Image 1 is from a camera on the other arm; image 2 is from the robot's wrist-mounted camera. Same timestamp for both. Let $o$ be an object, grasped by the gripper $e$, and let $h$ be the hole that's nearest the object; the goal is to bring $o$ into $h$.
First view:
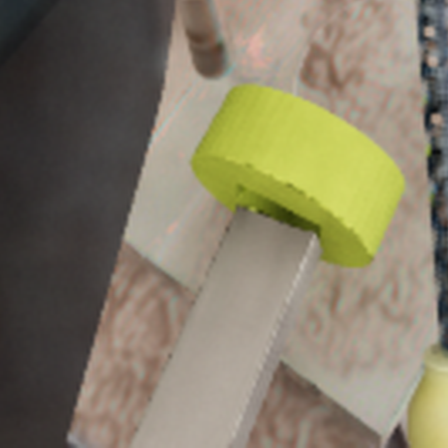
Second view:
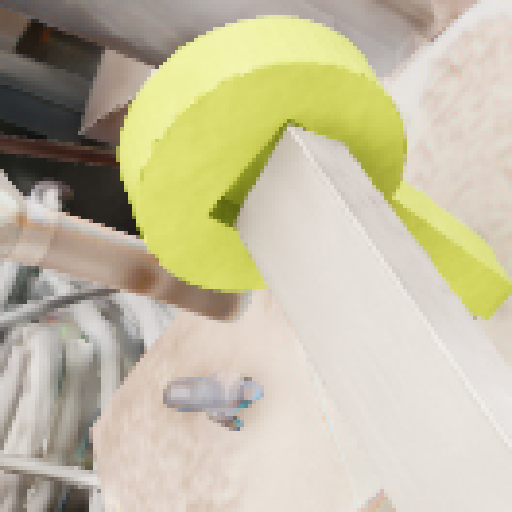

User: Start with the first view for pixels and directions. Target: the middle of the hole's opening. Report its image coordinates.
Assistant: [278, 212]
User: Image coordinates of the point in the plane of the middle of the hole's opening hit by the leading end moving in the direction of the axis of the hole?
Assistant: [285, 216]
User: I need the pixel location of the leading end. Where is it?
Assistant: [280, 228]
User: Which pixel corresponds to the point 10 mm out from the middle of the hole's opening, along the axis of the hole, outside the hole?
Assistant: [263, 242]
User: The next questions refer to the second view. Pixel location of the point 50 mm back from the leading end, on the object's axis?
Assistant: [353, 286]
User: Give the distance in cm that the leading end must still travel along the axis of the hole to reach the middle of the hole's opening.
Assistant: 0.38 cm
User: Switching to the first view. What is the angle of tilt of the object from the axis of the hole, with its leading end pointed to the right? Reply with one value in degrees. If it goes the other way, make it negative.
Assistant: -4.0
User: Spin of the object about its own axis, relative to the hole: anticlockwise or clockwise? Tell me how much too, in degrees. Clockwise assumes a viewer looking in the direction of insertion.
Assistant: Anticlockwise, 11.1°
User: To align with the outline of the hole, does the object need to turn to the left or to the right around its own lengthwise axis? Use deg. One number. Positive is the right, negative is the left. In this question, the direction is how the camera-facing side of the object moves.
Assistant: 11.1
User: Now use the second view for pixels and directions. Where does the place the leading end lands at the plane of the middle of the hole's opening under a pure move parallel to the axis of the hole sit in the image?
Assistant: [282, 174]
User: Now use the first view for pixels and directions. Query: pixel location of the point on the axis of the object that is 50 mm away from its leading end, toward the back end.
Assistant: [210, 391]
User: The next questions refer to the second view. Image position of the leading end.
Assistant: [286, 182]
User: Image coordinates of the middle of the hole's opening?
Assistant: [274, 181]
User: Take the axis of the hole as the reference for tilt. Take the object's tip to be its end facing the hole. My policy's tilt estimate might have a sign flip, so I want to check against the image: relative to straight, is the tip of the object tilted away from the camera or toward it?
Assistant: The tip is tilted away from the camera.
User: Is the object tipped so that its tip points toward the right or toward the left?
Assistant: Its tip points toward the left.
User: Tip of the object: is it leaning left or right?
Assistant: Left.
